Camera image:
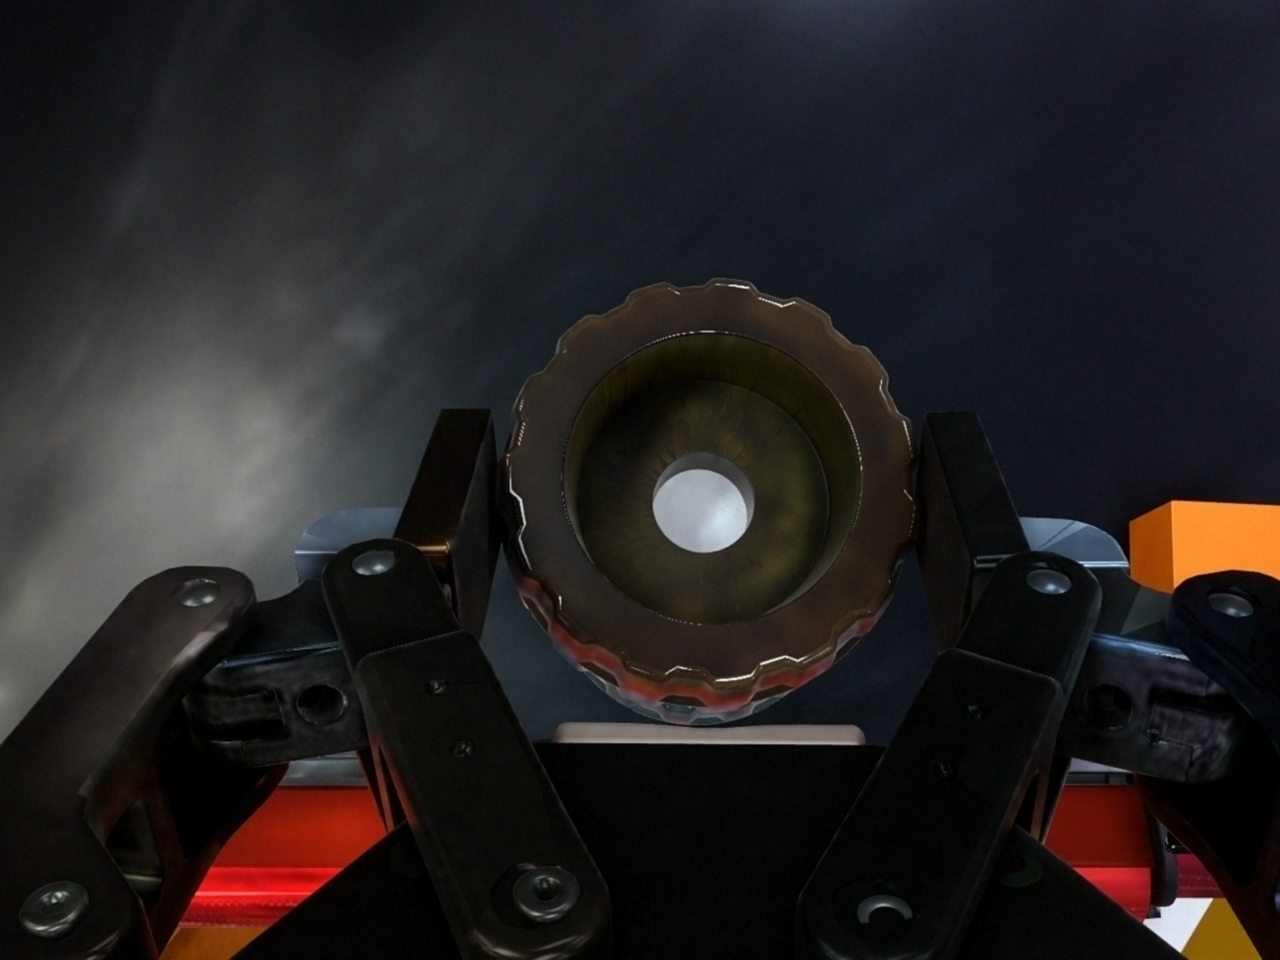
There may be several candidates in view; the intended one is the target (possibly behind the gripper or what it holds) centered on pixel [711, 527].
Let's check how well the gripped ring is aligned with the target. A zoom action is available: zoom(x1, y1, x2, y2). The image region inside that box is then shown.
zoom(350, 260, 960, 870)
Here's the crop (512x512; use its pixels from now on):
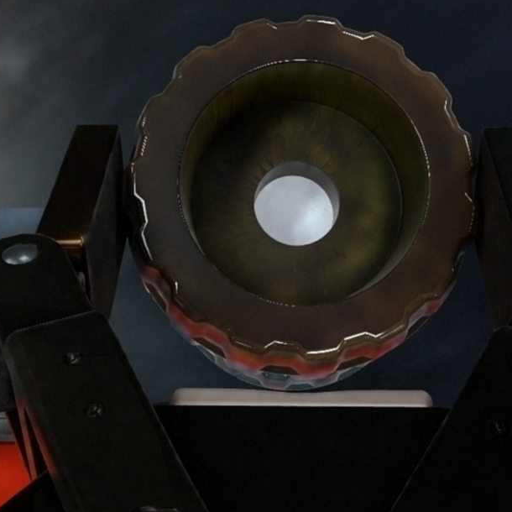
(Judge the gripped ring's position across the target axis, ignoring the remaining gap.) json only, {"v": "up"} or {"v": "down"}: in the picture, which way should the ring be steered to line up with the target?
{"v": "down"}
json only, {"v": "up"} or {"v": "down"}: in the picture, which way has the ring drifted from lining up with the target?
{"v": "up"}
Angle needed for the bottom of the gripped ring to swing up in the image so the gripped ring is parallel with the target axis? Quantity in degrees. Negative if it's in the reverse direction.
+1.6
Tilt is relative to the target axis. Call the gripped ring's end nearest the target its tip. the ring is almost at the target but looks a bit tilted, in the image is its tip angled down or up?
its tip is angled down.
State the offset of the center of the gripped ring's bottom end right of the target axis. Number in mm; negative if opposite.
-2.5
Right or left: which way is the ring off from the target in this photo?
It's off to the left.
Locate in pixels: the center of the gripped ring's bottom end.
(292,216)
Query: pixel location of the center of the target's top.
(303,224)
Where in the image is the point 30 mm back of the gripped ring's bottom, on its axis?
(303,182)
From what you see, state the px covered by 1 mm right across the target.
5.1
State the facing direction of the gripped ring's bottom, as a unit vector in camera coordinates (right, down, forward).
[-0.01, 0.21, 0.98]
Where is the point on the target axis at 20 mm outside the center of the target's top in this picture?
(311,208)
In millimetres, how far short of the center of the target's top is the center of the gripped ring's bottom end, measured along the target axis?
Can't tell exactly when looking along the axis: about 0 to 9 mm. A look from the side would help.
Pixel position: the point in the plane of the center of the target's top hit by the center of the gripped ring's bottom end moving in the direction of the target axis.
(290,220)
